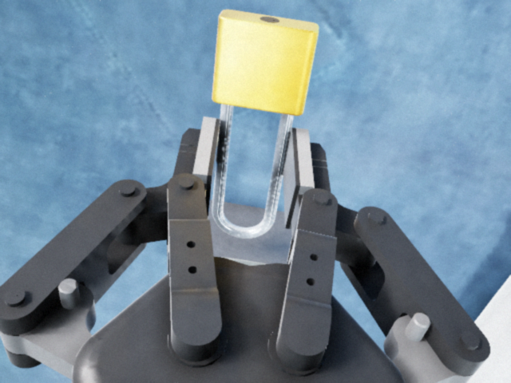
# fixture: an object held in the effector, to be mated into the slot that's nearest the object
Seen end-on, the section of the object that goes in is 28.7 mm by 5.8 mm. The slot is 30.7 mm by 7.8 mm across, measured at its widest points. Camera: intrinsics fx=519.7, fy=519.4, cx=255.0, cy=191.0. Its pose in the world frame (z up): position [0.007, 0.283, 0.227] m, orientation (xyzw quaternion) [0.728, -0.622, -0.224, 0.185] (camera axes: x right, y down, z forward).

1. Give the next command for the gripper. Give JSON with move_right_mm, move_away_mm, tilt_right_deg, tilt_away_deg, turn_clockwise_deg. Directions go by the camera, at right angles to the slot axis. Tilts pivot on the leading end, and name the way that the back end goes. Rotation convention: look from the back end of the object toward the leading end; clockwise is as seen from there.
{"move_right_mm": 8.1, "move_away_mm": -8.2, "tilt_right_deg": 1, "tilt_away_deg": 0, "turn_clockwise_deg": -1}
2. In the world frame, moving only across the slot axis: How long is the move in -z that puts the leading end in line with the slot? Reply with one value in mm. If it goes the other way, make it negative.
-8.2
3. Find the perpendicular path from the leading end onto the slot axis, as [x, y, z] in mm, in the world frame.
[-0.1, -8.1, 8.2]
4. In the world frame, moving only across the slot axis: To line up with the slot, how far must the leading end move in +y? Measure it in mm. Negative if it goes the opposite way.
-8.1
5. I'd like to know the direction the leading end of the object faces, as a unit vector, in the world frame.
[-1.00, -0.01, 0.01]
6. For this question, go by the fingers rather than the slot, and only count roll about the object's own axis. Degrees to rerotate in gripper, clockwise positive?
-6°
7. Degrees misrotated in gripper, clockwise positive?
+6°
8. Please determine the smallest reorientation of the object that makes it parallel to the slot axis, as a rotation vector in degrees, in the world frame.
[0, 0, -1]
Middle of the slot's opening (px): (253, 268)
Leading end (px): (240, 236)
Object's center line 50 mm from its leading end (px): (253, 141)
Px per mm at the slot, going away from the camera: 1.5
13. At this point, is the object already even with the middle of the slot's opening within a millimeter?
No
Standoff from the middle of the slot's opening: 10.3 mm
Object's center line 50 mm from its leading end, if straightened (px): (254, 142)
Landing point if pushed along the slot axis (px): (237, 253)
